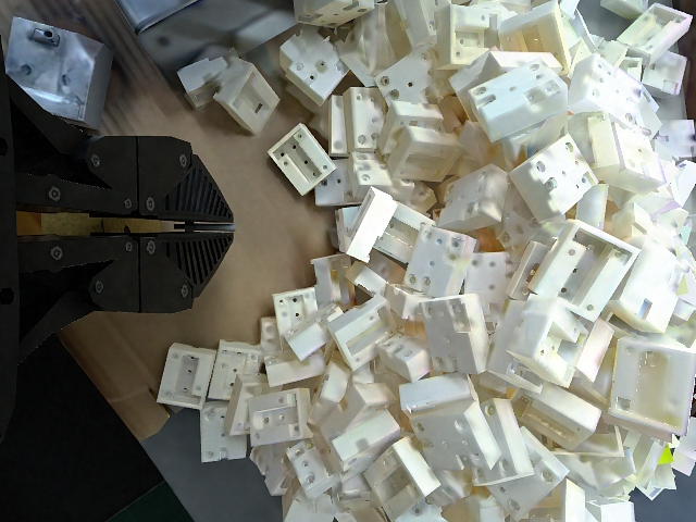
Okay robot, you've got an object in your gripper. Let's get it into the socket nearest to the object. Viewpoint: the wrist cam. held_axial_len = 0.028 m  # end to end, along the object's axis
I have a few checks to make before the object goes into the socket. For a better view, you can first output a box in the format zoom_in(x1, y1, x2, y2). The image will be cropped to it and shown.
zoom_in(90, 160, 240, 310)
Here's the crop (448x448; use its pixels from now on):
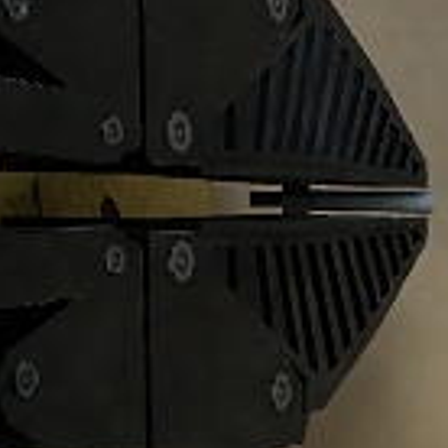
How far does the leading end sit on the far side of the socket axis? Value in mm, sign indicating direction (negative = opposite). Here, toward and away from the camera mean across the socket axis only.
-3.6
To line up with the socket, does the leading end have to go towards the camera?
no
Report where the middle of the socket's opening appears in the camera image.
(113, 222)
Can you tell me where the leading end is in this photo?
(250, 198)
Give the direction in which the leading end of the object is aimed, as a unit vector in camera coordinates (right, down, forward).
[-0.96, -0.01, -0.29]
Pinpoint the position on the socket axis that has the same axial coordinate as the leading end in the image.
(256, 201)
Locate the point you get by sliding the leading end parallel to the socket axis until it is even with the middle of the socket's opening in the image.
(104, 220)
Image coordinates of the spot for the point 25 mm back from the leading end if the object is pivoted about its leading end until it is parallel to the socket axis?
(409, 174)
